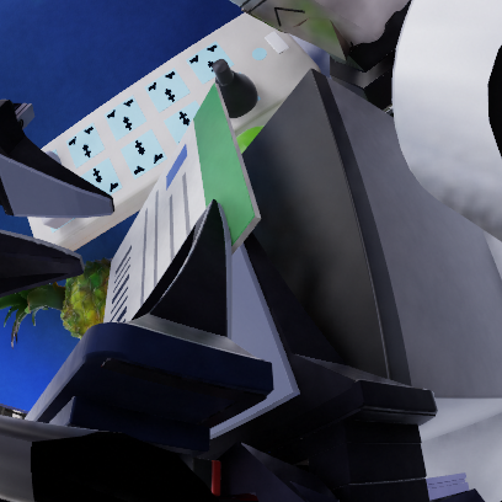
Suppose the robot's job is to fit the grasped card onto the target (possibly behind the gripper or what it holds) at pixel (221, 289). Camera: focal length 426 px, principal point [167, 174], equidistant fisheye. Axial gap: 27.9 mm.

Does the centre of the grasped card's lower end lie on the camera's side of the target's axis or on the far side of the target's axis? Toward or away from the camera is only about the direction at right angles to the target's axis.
Far side

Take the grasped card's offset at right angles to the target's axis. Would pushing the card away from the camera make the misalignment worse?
Yes

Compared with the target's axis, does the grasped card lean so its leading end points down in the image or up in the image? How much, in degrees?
Down, 1°

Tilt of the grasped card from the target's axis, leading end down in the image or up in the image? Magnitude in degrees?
Down, 1°

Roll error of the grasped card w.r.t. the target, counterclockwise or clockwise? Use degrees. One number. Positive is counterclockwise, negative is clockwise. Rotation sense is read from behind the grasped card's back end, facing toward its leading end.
14

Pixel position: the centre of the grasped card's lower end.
[159, 250]

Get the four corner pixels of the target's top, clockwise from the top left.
[310, 65], [394, 395], [136, 461], [160, 249]

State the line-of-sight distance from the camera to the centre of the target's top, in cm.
17.8 cm

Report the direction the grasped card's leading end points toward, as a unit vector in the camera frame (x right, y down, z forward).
[0.90, 0.37, 0.24]

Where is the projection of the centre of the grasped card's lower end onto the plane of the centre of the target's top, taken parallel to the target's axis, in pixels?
[217, 269]

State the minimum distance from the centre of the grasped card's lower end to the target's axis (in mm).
12 mm
